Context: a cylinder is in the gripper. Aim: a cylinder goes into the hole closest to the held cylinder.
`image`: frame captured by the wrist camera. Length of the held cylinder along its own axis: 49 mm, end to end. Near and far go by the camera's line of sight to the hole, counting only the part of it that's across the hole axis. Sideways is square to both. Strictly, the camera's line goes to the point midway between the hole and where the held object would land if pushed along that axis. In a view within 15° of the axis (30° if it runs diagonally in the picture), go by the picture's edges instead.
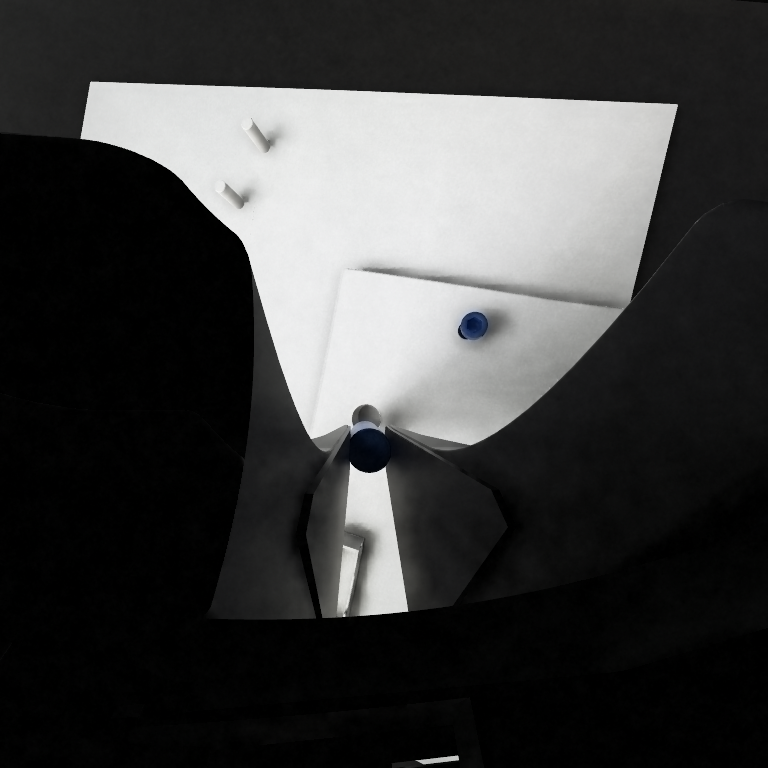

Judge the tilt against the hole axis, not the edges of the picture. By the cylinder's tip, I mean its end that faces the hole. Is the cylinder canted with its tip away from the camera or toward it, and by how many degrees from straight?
Tip away from the camera, 16°
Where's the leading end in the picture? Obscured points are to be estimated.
(365, 436)
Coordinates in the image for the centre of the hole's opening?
(366, 419)
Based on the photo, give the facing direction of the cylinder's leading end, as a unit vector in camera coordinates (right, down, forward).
[-0.09, 0.07, 0.99]
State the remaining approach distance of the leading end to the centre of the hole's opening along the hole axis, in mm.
12.6 mm
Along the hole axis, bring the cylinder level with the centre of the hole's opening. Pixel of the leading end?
(370, 432)
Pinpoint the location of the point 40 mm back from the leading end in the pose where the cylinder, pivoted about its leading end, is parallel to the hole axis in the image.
(339, 453)
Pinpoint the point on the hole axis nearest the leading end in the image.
(360, 421)
